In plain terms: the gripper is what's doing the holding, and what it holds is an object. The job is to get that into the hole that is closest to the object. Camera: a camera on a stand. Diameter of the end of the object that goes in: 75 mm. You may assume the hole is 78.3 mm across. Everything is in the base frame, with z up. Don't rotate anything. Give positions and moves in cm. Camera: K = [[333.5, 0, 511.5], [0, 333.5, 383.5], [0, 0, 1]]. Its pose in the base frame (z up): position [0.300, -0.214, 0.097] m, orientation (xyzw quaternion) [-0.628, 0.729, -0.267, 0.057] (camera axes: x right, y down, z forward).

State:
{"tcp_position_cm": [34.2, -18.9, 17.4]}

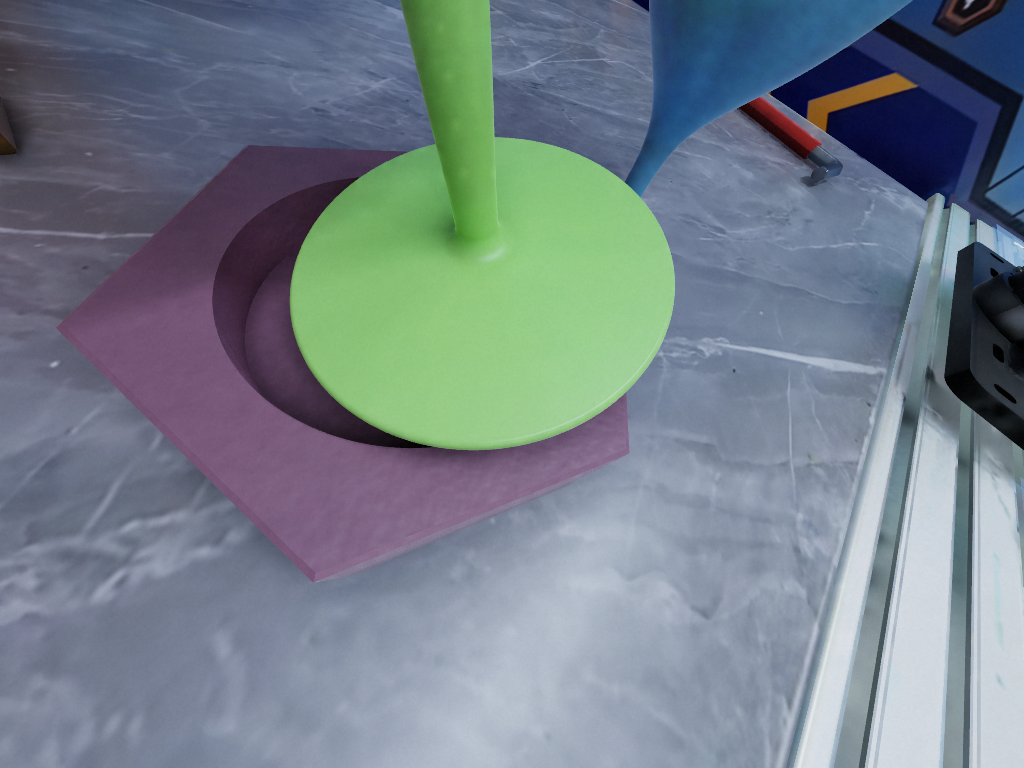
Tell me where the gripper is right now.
[34.2, -18.9, 17.4]
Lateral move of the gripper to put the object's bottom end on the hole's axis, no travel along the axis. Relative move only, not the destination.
[0.6, 1.1, 0.0]
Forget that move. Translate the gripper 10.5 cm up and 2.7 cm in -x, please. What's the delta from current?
[-2.7, 0.0, 10.5]
